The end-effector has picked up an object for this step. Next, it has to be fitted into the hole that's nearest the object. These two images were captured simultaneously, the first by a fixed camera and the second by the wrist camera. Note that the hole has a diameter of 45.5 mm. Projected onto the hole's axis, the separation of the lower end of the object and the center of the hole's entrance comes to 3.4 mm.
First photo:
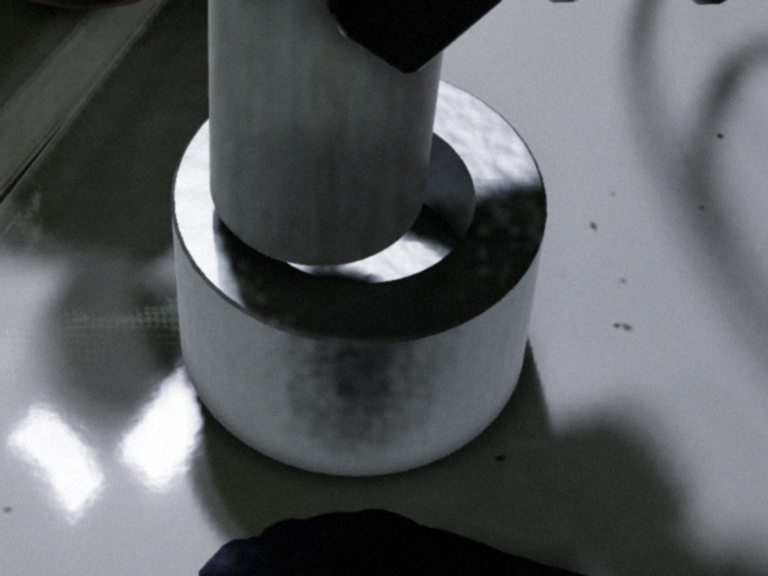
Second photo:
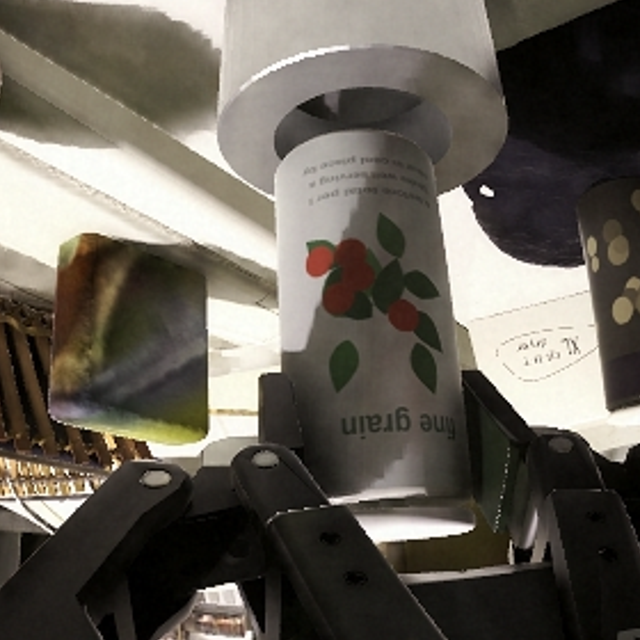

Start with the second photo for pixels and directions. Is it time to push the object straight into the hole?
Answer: No. Move the object 2.8 mm to the right and 8.1 mm nearer to the camera. Then guide it straight in.
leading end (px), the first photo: [317, 190]
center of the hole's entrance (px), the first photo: [359, 193]
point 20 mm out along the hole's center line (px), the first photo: [363, 122]
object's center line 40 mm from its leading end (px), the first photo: [325, 42]
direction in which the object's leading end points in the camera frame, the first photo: [-0.06, 0.62, 0.78]
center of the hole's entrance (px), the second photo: [363, 142]
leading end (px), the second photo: [353, 171]
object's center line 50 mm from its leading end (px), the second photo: [365, 354]
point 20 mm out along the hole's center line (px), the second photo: [367, 211]
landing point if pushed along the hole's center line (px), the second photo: [353, 160]
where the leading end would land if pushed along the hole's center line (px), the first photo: [317, 201]
